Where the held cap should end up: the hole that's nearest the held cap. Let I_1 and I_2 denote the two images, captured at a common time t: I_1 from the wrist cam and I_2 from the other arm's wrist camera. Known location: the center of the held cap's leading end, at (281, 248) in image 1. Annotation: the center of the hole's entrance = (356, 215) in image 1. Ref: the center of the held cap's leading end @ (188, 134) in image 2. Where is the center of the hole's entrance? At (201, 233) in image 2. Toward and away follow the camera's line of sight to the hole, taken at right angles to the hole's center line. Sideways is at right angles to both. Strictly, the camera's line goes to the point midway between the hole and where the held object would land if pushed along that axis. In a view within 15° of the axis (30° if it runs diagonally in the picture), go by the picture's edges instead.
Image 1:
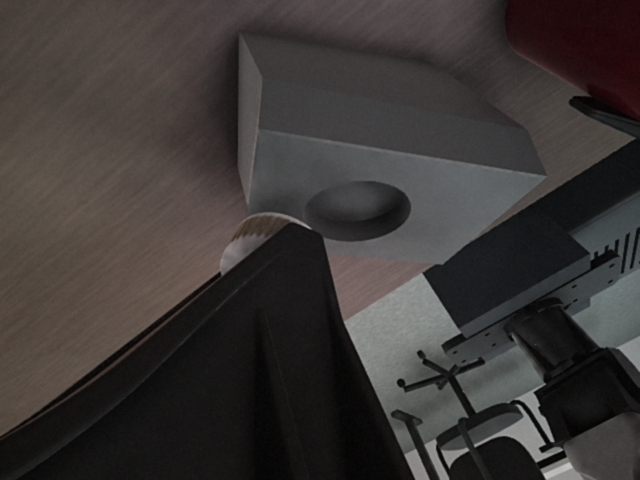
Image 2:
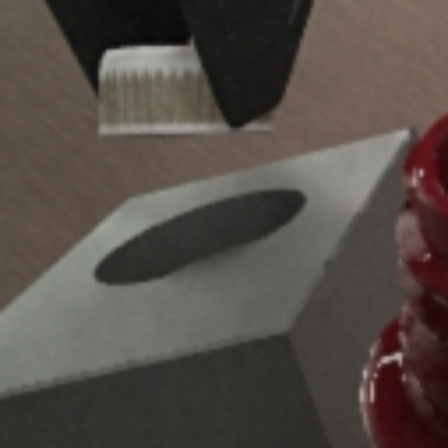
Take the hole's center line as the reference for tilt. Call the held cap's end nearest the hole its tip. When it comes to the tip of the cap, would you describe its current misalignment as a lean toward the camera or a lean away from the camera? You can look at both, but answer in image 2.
Toward

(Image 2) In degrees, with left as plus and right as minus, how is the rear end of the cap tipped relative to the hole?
-19°

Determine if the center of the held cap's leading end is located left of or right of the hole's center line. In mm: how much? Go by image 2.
right, 3.9 mm

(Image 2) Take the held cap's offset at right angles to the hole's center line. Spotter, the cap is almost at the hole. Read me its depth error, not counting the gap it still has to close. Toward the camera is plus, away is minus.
-24.8 mm

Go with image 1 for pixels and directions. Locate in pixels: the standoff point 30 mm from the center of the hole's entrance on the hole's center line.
(363, 299)

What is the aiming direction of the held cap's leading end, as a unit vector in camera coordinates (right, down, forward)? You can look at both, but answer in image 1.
[0.23, -0.67, 0.71]

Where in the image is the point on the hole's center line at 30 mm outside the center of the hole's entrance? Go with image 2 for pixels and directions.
(136, 65)

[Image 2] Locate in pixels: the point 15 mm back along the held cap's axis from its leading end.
(187, 52)

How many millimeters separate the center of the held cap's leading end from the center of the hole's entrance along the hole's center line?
11.7 mm

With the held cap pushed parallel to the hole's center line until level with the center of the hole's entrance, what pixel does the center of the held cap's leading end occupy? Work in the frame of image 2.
(211, 193)

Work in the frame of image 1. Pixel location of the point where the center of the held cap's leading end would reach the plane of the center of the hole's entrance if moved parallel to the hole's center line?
(282, 218)

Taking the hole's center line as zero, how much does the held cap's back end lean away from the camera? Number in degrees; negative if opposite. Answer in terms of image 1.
-17

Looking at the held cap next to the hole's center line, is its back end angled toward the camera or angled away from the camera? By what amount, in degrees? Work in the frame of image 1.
toward, 17°

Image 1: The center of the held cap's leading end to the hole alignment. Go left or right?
right

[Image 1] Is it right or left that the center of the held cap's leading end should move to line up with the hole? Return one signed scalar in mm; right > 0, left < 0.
25.1
